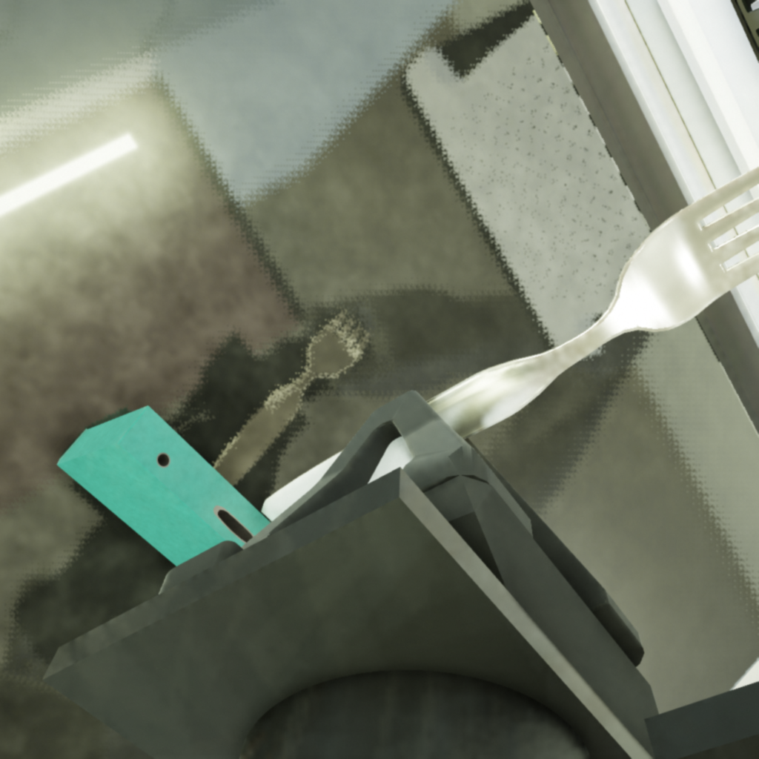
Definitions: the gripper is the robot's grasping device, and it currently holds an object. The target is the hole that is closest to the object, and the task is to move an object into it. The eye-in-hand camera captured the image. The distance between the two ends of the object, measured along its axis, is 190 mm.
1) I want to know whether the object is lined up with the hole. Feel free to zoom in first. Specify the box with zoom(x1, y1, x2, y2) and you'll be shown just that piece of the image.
zoom(200, 450, 340, 590)
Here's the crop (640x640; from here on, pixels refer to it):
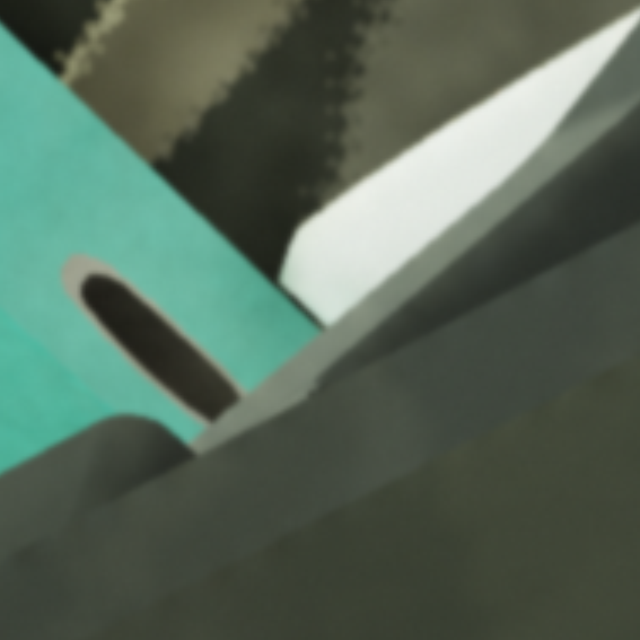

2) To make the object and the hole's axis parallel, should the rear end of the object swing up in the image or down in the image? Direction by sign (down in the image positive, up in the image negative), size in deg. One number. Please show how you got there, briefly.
Leading end at (308,308)
10 mm back along its center line: (418,246)
If it were straight, that would be at (405,292)
The difference has a component of 43.0 px up in the image
At about 15.37 px/mm, that's 43.0 / 15.37 = 2.8 mm
Its rear end leans asin(2.8 / 10) = 16° that way, so its leading end points down in the image
=> 16

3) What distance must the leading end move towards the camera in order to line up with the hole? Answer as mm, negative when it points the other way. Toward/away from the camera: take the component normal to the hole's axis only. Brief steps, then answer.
Leading end at (308,308), hole at (165,354)
Gap along the axis ≈ 2.9 mm
Pushed straight in, it lands at (282,312)
Its miss has a component of 120.7 px farther from the camera
Scale that way ≈ 12.12 px/mm
Offset = 120.7 / 12.12 = 10.0 mm
=> 10.0

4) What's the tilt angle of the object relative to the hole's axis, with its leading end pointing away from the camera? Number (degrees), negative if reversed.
-14

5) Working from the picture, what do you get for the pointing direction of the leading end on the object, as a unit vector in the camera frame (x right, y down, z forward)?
[-0.79, 0.48, 0.38]
